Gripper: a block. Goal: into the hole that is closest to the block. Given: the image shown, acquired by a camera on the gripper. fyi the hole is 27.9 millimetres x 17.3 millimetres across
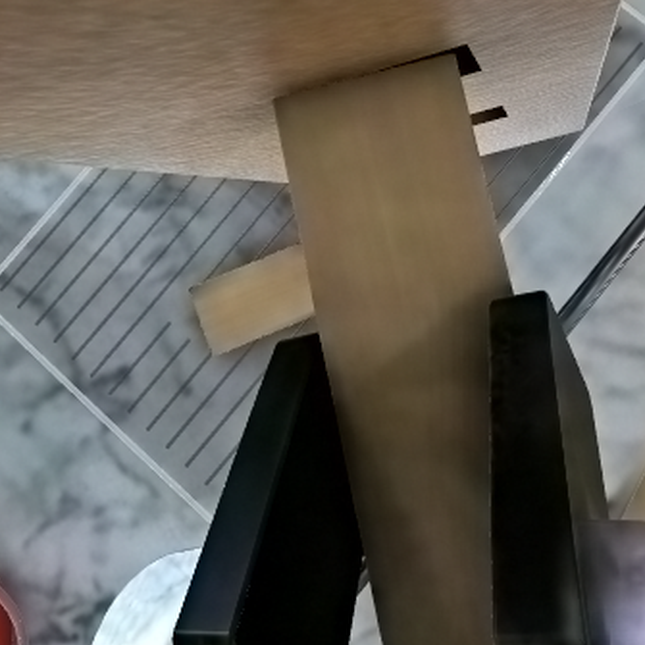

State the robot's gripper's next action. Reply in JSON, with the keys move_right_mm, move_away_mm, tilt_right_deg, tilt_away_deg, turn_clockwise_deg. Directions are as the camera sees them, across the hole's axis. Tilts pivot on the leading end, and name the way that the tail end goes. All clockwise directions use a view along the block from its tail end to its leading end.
{"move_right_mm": 2.3, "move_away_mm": 4.3, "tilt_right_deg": 0, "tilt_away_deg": 0, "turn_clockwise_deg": -8}
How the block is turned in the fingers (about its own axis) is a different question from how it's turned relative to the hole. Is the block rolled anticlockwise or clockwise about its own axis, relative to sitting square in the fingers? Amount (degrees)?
14° clockwise
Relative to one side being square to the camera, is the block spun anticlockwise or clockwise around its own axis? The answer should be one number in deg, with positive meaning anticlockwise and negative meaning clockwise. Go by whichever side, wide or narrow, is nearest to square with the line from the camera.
5
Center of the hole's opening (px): (384, 85)
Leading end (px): (369, 87)
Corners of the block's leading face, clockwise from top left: (270, 98), (454, 51), (456, 78), (298, 117)
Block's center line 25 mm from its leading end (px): (407, 259)
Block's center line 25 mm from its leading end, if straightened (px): (408, 259)
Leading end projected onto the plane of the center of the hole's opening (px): (368, 81)
